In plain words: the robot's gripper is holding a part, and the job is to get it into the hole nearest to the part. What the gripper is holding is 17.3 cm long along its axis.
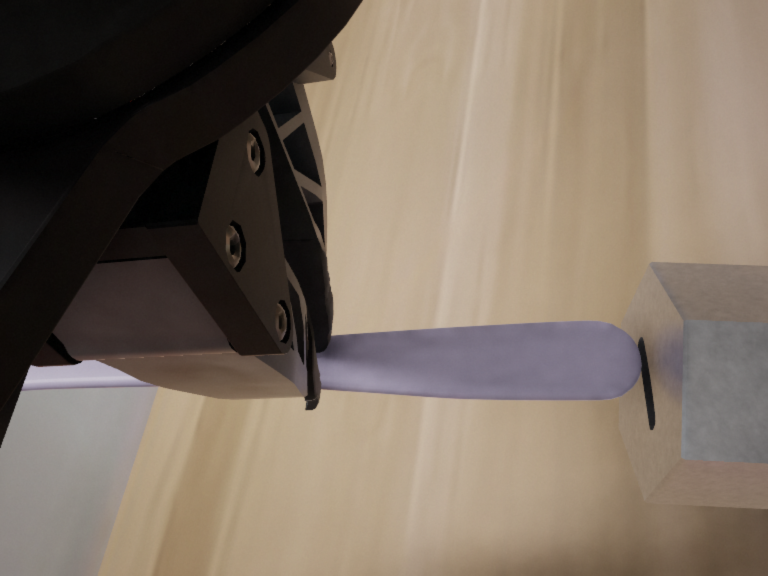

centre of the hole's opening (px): x=646, y=381
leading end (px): x=640, y=359
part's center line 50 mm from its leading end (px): x=414, y=357
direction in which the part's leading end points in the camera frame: [0.99, 0.00, -0.11]
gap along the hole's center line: 1.8 mm

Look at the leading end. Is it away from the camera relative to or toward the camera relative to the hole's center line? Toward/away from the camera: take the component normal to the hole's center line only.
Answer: toward

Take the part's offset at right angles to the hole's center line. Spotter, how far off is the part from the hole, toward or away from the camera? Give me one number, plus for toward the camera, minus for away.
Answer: +1.4 mm

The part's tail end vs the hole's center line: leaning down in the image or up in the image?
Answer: down

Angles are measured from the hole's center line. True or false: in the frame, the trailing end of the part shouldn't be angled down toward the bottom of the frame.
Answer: True

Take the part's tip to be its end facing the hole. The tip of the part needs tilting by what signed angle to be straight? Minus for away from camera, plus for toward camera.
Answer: -4.0°

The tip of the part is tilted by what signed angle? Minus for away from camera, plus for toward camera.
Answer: +4.0°

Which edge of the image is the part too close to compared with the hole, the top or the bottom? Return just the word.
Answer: top

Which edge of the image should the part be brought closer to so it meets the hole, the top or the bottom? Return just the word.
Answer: bottom
